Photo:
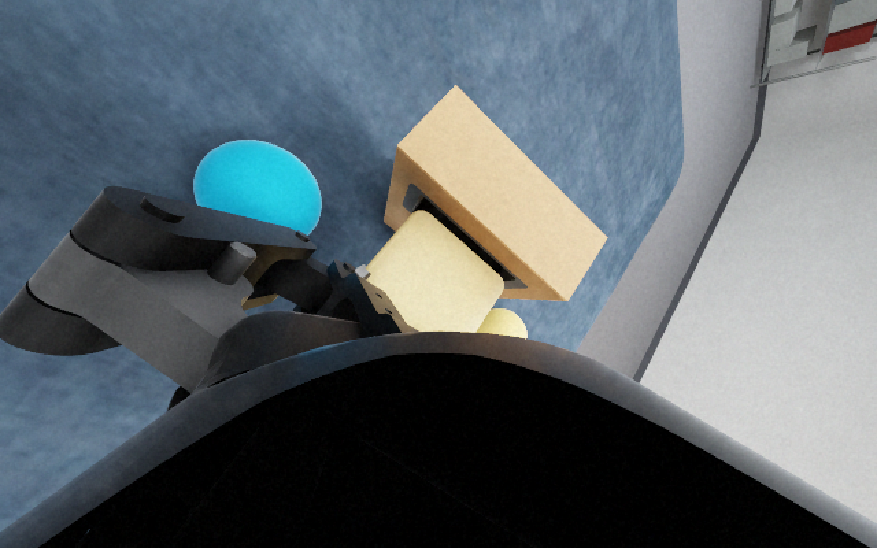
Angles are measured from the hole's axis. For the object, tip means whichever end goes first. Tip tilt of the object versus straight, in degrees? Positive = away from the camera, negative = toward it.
+2°
